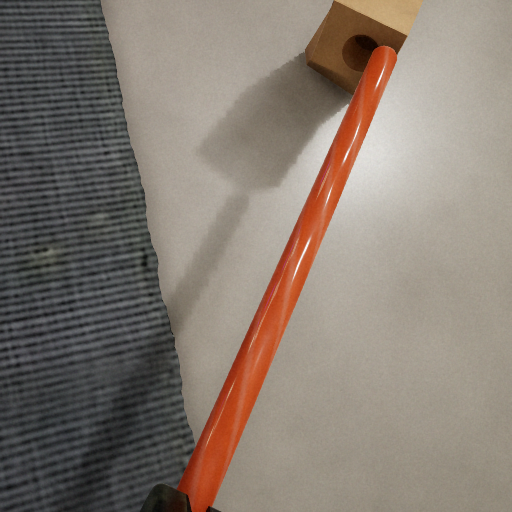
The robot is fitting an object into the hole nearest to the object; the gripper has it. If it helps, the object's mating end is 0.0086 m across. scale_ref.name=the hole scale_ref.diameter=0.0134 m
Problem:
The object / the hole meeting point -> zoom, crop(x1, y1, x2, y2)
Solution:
crop(330, 0, 510, 180)
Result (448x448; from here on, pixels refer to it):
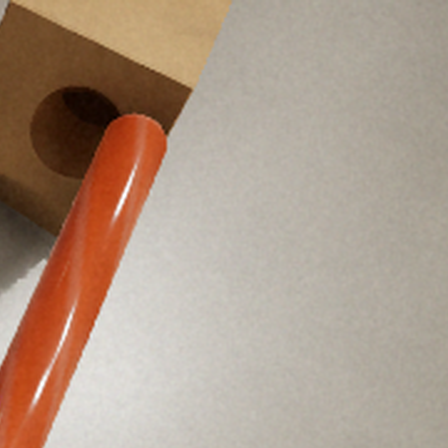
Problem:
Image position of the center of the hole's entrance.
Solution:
(76, 133)
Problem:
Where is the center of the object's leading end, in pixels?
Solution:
(136, 139)
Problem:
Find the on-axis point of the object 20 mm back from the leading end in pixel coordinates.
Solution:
(92, 242)
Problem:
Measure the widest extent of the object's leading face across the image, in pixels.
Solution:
64
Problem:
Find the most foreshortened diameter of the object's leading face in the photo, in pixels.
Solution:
53
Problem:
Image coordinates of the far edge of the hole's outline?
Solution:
(57, 173)
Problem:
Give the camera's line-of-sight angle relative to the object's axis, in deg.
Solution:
41
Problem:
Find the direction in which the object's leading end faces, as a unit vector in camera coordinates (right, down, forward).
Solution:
[0.39, -0.82, 0.41]
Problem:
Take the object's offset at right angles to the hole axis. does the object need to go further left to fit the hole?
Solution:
yes
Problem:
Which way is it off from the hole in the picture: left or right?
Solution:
Right
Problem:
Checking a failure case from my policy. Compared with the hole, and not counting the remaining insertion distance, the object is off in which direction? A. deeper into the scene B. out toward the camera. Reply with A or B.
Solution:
B
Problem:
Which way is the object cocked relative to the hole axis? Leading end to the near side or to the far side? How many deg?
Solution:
13° to the near side
